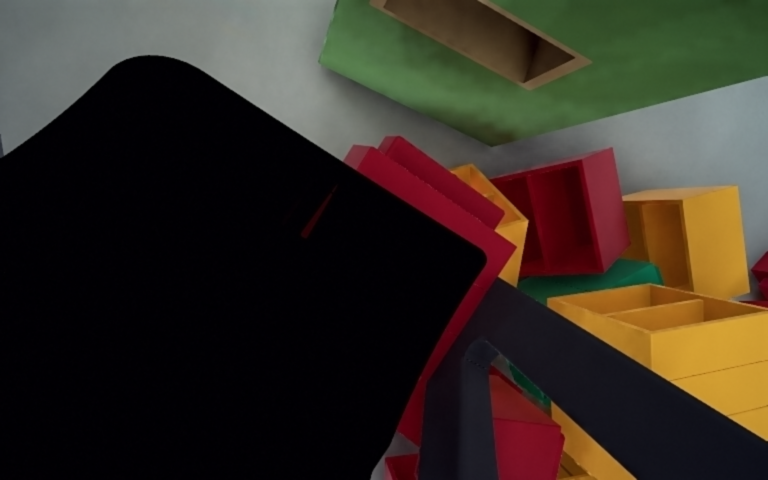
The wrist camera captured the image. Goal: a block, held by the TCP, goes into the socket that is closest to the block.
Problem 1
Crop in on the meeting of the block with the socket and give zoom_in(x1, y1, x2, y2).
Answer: zoom_in(340, 0, 750, 410)
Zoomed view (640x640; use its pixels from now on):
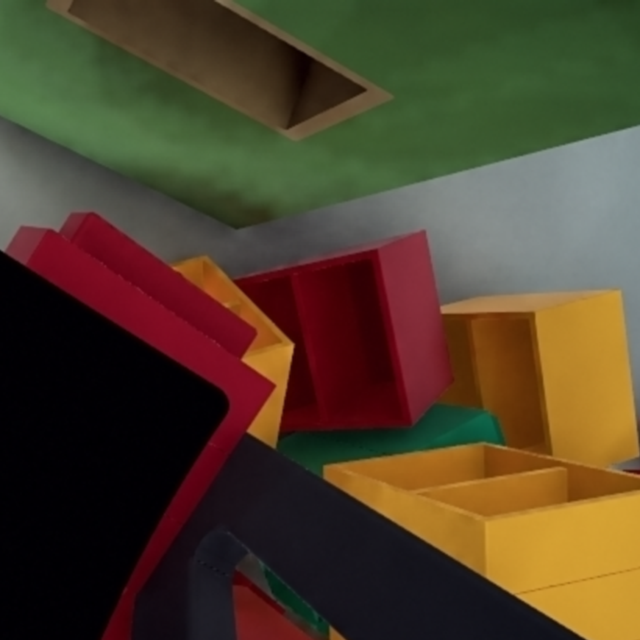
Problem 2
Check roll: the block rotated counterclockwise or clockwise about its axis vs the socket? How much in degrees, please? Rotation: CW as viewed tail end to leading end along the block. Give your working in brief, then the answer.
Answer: Across its leading end, its midline runs from (81, 208) to (244, 326)
Matched to the socket, that would run from (79, 209) to (247, 327)
So it's rolled about 4° clockwise
Answer: clockwise, 4°
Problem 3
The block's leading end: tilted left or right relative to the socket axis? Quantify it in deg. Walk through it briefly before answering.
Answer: Leading end at (167, 270)
10 mm back along its center line: (120, 343)
If it were straight, that would be at (136, 351)
The difference has a component of 17.9 px left
At about 8.64 px/mm, that's 17.9 / 8.64 = 2.1 mm
Its tail end leans asin(2.1 / 10) = 12° that way, so its leading end points right
Answer: right, 12°
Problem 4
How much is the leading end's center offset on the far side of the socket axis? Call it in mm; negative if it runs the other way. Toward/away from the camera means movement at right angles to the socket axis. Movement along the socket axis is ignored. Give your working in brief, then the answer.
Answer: Leading end at (167, 270), socket at (210, 49)
Gap along the axis ≈ 25.8 mm
Pushed straight in, it lands at (246, 63)
Its miss has a component of 2.0 px away from the camera
Scale that way ≈ 4.64 px/mm
Offset = 2.0 / 4.64 = 0.4 mm
Answer: 0.4
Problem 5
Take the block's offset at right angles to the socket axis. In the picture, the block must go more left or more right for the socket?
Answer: More left
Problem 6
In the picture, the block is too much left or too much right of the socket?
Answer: Too much right
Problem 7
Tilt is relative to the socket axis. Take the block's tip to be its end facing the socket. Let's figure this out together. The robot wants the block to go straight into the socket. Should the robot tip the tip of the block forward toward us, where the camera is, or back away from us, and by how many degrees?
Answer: Back away from us, 4 degrees.
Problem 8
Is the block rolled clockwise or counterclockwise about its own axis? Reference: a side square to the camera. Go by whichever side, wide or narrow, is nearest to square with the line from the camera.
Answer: clockwise
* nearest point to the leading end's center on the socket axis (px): (131, 256)
